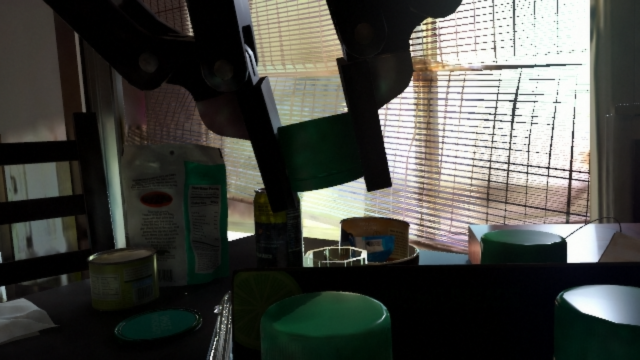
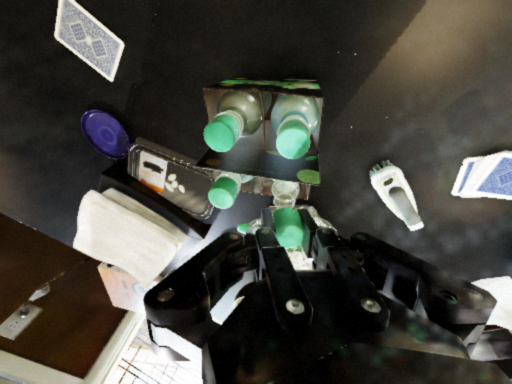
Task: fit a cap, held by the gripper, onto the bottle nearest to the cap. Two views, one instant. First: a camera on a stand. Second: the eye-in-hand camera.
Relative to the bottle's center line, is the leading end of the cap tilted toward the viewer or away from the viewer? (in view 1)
Away
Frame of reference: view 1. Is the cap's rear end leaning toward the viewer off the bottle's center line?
Yes
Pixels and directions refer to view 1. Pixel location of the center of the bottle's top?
[335, 254]
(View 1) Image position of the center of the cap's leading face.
[326, 182]
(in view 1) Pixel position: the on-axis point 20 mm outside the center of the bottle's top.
[333, 190]
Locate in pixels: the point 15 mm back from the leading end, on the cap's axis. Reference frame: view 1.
[316, 135]
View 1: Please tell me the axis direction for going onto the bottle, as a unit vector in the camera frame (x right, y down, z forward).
[0.04, 1.00, 0.08]
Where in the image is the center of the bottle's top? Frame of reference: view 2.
[284, 201]
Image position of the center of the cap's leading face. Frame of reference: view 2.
[284, 219]
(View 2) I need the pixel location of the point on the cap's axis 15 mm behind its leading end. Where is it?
[287, 232]
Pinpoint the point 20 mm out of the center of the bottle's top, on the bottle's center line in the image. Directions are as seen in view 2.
[282, 216]
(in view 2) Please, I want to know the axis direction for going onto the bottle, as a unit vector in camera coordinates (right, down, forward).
[0.17, -0.55, 0.82]
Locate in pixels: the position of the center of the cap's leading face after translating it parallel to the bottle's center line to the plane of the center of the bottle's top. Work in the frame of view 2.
[286, 203]
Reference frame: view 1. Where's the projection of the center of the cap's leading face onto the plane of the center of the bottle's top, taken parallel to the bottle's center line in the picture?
[329, 253]
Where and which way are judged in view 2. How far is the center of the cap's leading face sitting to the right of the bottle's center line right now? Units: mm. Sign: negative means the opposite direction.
1.9
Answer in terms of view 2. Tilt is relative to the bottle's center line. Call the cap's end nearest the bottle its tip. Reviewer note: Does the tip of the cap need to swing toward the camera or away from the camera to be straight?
The tip needs to swing 3° toward the camera.
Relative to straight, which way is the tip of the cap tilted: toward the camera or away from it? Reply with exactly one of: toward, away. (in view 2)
away
